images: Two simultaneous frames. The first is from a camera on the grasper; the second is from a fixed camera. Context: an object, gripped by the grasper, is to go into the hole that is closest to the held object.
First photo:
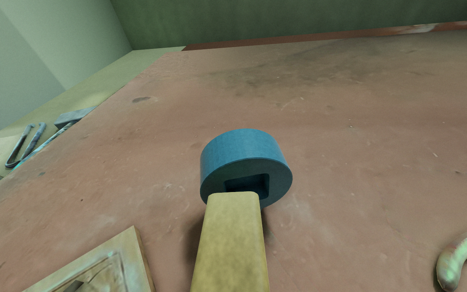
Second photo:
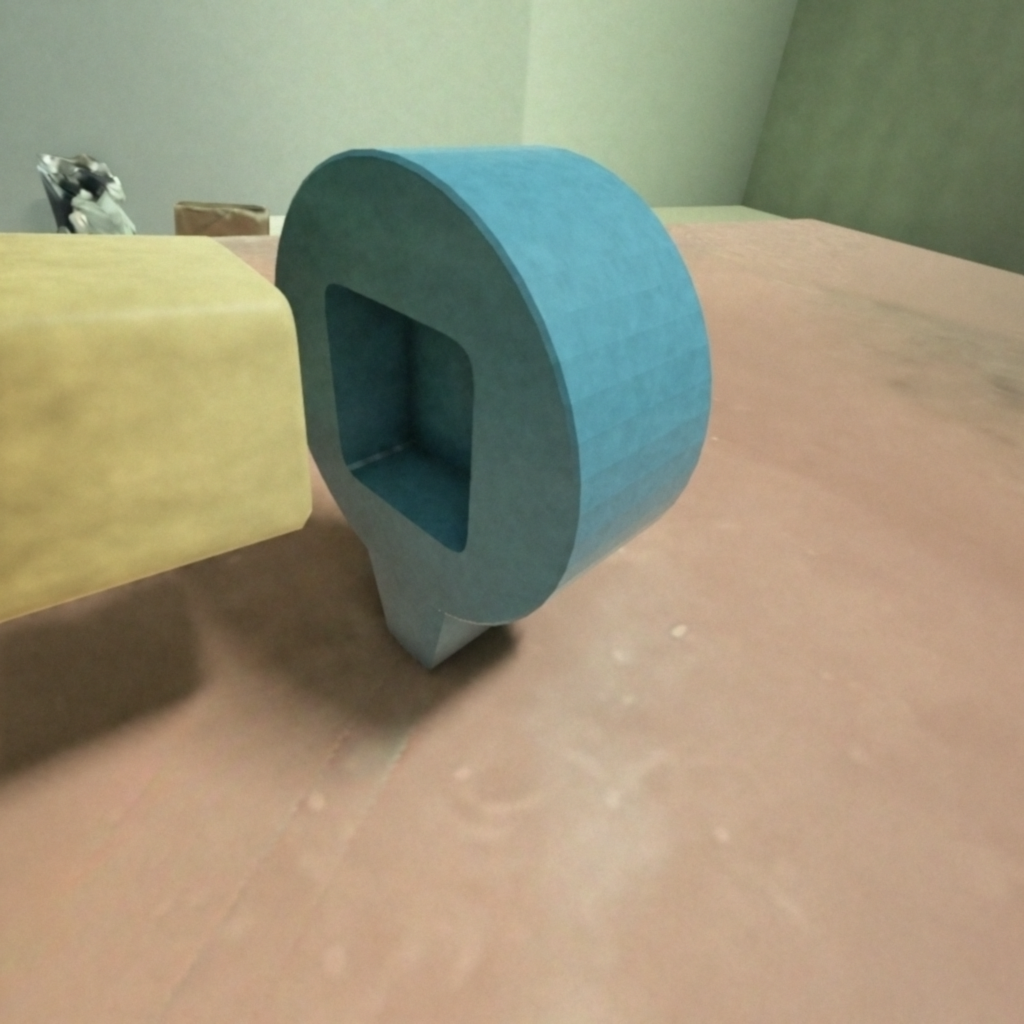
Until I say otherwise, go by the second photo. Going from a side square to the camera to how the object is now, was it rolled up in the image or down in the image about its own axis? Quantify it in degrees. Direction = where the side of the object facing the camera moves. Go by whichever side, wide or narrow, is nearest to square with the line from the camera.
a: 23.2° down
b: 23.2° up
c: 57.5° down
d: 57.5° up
a
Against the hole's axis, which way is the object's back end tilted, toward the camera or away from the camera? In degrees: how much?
Away, 6.5°
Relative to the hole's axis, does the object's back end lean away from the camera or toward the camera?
Away
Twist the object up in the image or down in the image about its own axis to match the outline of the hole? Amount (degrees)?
Down, 0.7°
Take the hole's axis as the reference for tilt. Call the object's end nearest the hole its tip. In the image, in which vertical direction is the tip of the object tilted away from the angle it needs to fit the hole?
Down
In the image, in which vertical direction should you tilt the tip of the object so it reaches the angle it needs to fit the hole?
Up
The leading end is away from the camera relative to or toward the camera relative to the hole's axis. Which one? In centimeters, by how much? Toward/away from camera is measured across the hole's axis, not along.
Away, 0.67 cm
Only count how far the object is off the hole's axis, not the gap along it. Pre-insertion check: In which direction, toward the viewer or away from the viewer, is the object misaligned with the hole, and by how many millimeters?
Away from the viewer, 6.7 mm
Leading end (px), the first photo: (235, 204)
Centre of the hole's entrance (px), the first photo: (247, 190)
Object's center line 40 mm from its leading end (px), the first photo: (233, 263)
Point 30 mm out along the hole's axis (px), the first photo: (254, 224)
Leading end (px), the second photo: (268, 381)
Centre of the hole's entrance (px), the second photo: (395, 421)
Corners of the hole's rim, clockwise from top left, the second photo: (320, 275), (475, 346), (467, 563), (343, 470)
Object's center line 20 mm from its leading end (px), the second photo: (126, 401)
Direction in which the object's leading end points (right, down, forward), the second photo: [0.80, -0.26, 0.54]
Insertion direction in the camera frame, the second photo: [0.70, -0.39, 0.60]
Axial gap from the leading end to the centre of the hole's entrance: 1.56 cm
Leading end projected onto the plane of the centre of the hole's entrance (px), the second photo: (352, 358)
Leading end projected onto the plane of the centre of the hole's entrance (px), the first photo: (232, 188)
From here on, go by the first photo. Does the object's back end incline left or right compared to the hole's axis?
Left
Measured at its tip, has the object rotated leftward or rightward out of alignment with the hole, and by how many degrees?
Rightward, 9.3°
